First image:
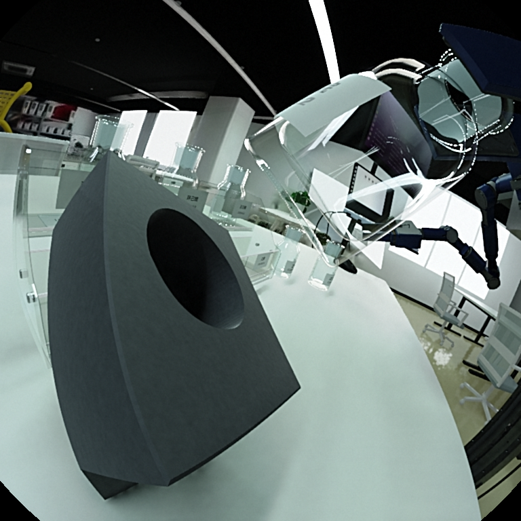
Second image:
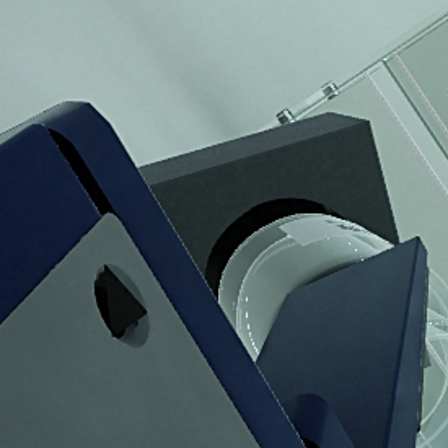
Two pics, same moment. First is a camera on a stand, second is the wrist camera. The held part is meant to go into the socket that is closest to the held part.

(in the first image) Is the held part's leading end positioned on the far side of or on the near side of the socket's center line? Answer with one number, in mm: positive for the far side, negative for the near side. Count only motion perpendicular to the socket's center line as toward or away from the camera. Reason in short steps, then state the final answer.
The first image: leading end at (287, 204), socket at (201, 265)
The second image: leading end at (304, 298), socket at (288, 281)
Let g be the gap along the axis, d the offset away from the first image's camera, and s the offset downward in the first image
s ≈ -0.4 mm
In the first image it looks 28.5 mm out along the axis: 0.9 g + 0.44 d = 28.5
In the second image it looks 5.9 mm out along the axis: 0.31 g + 0.94 d + 0.09 s = 5.9
Solving: g = 34.1 mm, d = -4.9 mm
Answer: -4.9

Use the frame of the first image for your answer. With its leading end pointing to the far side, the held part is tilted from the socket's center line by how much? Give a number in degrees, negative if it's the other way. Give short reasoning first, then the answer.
If it were straight, the held part would be seen about 90° from end-on
It's seen about 90° from end-on
Its rear end leans 90 - 90 = 0°
Answer: 0

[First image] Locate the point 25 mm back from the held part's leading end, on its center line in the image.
(358, 158)

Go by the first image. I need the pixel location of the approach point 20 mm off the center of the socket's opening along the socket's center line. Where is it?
(249, 231)

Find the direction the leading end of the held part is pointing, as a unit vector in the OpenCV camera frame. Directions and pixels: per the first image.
[-0.82, 0.53, 0.23]

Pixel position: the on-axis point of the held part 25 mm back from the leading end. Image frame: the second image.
(331, 324)

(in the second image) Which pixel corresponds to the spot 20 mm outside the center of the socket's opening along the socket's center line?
(304, 298)

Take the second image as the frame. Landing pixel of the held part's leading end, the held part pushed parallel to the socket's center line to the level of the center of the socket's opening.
(275, 269)

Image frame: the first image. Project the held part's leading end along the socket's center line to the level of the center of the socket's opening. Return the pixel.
(195, 268)

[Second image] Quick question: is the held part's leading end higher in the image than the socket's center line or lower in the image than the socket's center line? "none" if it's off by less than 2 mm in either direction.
higher

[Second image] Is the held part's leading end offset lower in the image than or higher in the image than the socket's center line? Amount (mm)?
3.7 mm higher
